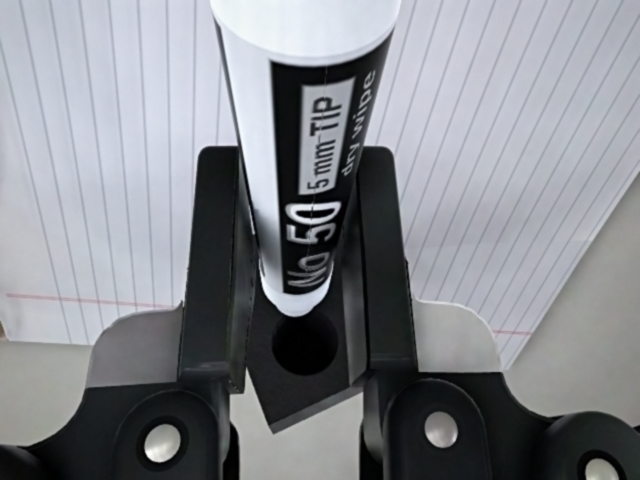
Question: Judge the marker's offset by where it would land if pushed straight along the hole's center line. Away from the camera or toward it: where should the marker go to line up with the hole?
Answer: Toward it

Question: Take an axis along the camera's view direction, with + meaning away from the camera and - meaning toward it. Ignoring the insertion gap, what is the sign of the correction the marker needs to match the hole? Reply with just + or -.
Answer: -

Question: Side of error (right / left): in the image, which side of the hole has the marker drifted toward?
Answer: Left

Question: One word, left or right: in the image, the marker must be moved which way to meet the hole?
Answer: right
